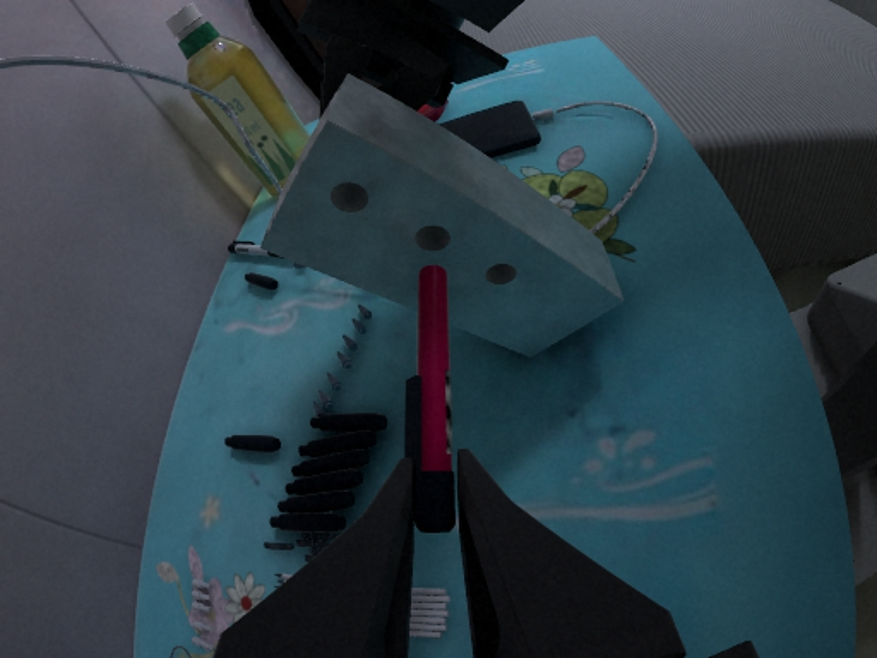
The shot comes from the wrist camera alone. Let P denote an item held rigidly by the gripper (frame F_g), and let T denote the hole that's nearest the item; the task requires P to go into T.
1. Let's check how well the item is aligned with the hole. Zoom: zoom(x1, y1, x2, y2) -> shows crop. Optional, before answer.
zoom(340, 200, 530, 390)
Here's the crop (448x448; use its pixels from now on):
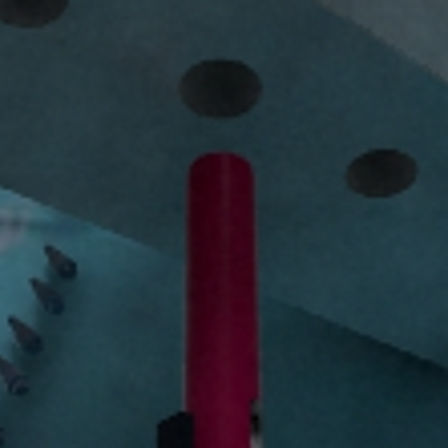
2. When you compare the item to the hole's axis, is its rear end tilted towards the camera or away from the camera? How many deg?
7.0° away
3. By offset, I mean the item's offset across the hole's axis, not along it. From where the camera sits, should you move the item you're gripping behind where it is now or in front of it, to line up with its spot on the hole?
In front
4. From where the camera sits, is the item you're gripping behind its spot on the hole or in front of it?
Behind
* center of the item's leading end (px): (220, 169)
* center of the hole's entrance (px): (220, 89)
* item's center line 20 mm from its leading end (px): (221, 290)
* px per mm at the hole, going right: 6.6
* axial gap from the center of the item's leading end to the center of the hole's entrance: 13.0 mm
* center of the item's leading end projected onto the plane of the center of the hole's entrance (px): (219, 107)
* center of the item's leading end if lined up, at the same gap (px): (221, 151)
